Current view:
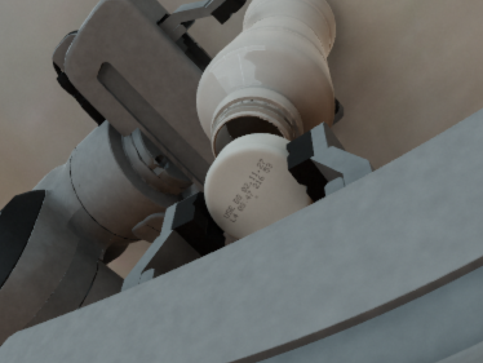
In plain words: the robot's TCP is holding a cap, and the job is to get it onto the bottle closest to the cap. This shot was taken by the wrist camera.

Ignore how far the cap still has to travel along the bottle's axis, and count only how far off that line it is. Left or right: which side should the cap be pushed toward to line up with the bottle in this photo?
left
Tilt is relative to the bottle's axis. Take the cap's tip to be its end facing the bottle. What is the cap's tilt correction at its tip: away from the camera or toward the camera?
The tip needs 10° toward the camera.
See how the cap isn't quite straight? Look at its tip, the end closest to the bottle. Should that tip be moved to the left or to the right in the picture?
Left
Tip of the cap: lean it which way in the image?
Left
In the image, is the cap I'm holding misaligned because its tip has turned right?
Yes
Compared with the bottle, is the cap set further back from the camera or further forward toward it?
Further forward
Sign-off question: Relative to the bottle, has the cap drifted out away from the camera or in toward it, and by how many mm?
In toward the camera, 3 mm
